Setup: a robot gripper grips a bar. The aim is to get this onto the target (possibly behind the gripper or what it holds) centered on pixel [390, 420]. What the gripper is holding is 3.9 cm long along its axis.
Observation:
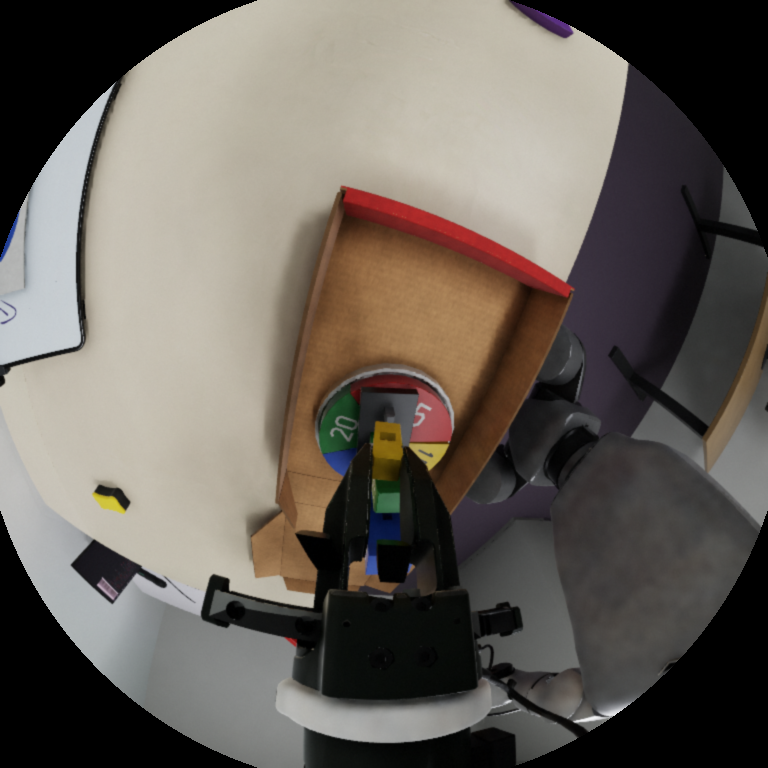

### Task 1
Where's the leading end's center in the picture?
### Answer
(386, 433)
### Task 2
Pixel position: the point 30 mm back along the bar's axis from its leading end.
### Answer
(386, 459)
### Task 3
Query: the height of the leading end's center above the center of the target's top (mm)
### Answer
24 mm
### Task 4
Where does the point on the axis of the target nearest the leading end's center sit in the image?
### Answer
(395, 443)
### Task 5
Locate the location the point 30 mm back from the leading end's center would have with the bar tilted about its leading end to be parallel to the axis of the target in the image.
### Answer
(392, 469)
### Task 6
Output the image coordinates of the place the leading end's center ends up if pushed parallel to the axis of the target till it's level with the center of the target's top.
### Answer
(382, 410)
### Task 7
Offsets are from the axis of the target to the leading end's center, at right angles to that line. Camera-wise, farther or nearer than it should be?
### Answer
Nearer
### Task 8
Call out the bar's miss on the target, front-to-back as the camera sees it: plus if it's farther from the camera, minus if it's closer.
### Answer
-9 mm
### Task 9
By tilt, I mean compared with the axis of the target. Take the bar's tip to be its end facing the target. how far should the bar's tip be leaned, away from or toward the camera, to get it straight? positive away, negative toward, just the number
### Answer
-13°
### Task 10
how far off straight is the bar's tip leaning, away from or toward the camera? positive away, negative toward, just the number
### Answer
+13°
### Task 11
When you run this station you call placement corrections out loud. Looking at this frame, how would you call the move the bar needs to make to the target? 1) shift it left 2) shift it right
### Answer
2
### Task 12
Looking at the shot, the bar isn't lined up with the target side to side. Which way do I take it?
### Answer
Right
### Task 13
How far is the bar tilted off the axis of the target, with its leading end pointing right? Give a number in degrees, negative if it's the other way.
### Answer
4
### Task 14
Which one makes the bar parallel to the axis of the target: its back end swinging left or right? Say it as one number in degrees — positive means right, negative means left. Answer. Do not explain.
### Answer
4
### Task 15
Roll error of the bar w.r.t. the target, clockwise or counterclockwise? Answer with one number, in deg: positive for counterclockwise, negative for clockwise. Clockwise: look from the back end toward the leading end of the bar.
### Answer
-2
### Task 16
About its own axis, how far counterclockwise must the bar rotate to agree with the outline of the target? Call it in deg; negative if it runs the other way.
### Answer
2
